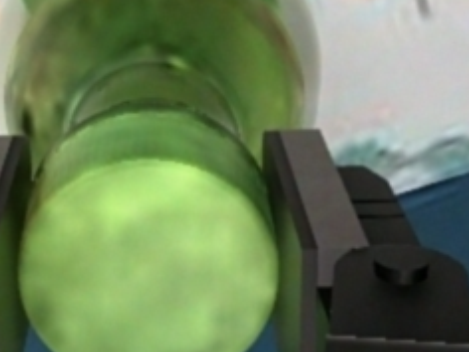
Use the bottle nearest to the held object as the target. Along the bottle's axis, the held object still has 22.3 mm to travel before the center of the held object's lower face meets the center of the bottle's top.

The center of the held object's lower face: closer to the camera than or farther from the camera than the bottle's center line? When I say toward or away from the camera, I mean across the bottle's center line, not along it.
Closer
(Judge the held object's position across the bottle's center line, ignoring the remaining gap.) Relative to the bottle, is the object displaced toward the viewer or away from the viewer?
Toward the viewer
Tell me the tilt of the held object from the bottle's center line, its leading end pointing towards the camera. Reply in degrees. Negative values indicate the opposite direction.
+3.0
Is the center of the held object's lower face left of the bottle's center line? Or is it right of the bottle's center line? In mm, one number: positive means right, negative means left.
-0.3
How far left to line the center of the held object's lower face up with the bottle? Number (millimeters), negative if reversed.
-0.3
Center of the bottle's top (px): (152, 182)
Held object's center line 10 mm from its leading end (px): (148, 252)
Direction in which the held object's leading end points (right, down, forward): [0.01, -0.31, 0.95]
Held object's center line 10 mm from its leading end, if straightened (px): (148, 248)
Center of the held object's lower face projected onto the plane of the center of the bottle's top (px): (151, 156)
